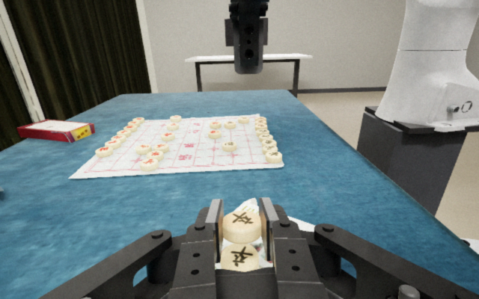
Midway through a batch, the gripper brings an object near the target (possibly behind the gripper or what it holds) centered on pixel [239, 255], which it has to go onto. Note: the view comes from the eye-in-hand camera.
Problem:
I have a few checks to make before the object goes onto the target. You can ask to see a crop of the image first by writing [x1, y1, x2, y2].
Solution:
[180, 189, 290, 299]
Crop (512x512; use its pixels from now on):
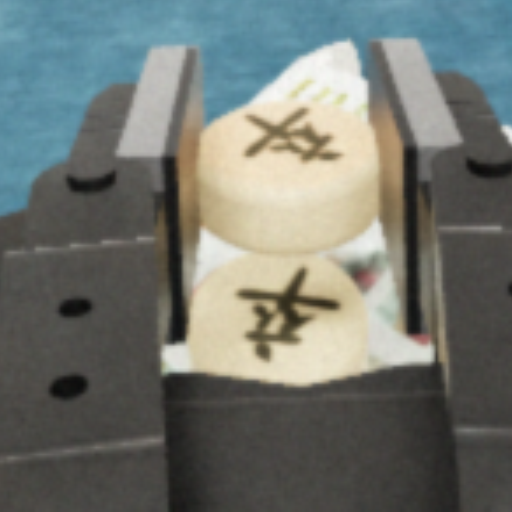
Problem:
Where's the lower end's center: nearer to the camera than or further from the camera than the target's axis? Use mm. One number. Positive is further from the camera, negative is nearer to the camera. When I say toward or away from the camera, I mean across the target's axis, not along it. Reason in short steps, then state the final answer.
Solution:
Lower end at x=289, y=205, target at x=277, y=311
Gap along the axis ≈ 17.2 mm
Pushed straight on, it lands at x=292, y=298
Its miss has a component of 12.4 px further from the camera
Scale that way ≈ 5.75 px/mm
Offset = 12.4 / 5.75 = 2.2 mm
Answer: +2.2
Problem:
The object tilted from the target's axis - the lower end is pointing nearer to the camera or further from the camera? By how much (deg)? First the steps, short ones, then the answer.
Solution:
If it were straight, the object would be seen about 46° from end-on
It's seen about 58° from end-on
Its upper end leans 58 - 46 = 12° further from the camera, so its lower end points nearer to the camera
Answer: 12° nearer
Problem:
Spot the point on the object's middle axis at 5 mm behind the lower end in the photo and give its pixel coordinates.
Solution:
x=288, y=172
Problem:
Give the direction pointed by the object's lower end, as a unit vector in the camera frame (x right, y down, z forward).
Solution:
[0.03, 0.97, 0.22]
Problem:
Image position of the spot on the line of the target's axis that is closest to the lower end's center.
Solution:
x=273, y=217
